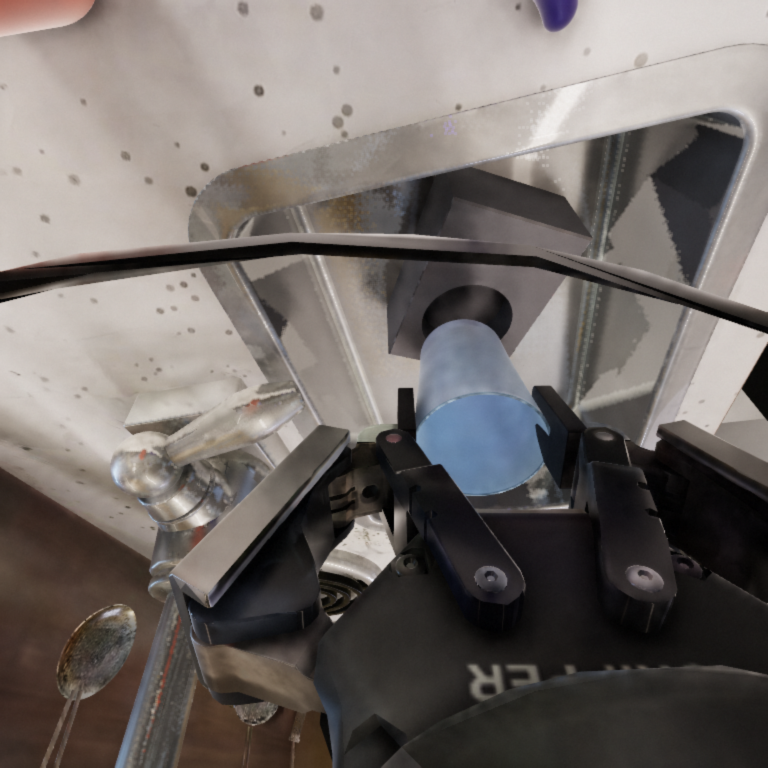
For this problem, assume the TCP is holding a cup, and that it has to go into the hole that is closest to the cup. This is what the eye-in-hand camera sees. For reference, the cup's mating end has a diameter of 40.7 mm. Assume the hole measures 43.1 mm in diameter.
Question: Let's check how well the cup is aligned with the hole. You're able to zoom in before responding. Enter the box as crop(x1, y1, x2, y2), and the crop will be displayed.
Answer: crop(320, 210, 630, 520)
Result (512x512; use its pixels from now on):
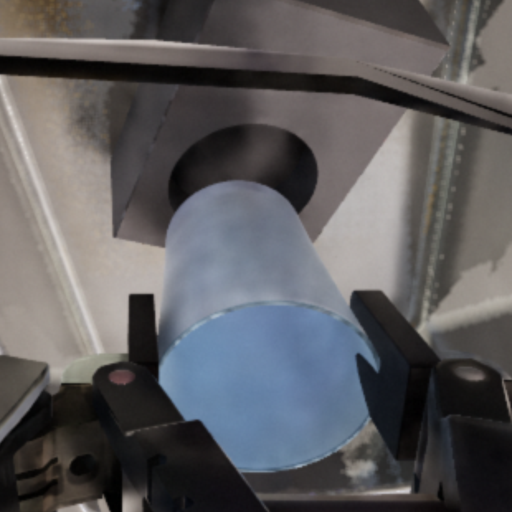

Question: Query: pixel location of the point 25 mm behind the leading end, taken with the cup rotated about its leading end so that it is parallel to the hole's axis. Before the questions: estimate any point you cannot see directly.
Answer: (245, 304)

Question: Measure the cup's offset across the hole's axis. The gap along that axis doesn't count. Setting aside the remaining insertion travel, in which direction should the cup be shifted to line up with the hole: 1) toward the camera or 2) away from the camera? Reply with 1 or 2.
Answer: 1

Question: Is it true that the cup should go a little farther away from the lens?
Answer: No

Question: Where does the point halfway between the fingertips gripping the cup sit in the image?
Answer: (249, 317)

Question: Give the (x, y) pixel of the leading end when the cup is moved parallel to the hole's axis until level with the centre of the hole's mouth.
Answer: (227, 213)

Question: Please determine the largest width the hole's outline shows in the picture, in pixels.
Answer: 152

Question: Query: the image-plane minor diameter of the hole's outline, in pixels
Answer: 113

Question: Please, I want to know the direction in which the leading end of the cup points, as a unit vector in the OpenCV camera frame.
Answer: [0.04, -0.55, 0.83]

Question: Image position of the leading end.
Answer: (232, 239)

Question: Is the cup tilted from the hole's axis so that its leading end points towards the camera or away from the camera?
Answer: Away

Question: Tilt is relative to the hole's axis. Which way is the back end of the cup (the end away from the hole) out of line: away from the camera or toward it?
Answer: Toward it

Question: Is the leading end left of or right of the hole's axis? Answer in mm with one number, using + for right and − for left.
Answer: -5.9

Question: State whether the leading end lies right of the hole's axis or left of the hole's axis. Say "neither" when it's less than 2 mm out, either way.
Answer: Left

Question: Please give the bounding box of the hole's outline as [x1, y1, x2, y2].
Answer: [168, 123, 317, 239]

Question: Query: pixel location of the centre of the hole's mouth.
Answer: (242, 186)

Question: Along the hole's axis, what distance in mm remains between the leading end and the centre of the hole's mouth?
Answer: 11.2 mm

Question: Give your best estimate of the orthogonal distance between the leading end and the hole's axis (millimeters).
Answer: 11.0
